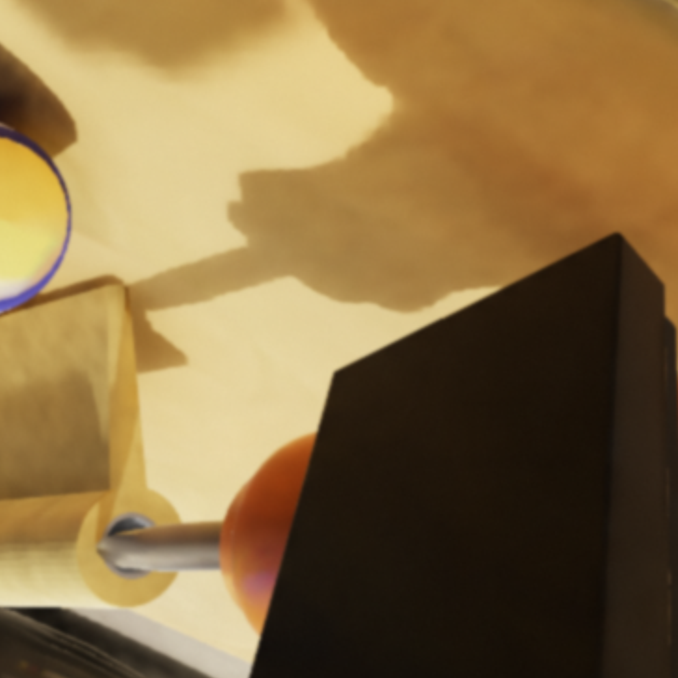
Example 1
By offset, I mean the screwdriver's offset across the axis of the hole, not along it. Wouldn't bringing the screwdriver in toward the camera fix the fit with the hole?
No
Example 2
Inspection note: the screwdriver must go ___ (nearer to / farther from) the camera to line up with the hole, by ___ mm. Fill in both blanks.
Farther from, 4.9 mm
